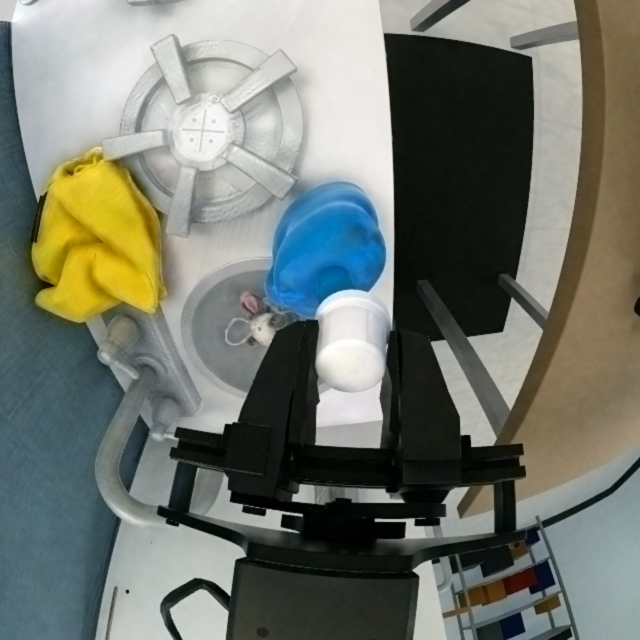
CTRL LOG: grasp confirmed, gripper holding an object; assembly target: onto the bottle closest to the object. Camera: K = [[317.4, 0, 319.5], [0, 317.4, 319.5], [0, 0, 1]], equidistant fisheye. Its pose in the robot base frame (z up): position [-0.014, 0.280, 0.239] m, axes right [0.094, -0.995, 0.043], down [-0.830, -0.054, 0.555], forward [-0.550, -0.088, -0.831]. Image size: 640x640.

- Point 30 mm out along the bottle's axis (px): (345, 344)
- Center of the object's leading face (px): (352, 322)
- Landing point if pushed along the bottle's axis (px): (346, 294)
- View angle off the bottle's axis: 30 degrees
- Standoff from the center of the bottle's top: 19.1 mm
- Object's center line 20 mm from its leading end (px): (350, 361)
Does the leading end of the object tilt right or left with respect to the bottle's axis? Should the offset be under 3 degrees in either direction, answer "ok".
Right
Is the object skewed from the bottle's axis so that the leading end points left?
No
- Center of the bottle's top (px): (337, 296)
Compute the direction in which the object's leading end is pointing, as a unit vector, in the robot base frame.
[0.02, -0.15, -0.99]
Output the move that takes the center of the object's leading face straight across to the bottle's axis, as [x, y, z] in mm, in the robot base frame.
[-1.1, 3.4, 0.0]
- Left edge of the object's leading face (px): (315, 326)
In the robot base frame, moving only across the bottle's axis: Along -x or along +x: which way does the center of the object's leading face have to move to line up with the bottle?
-x
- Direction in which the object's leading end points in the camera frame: [0.11, -0.55, 0.83]
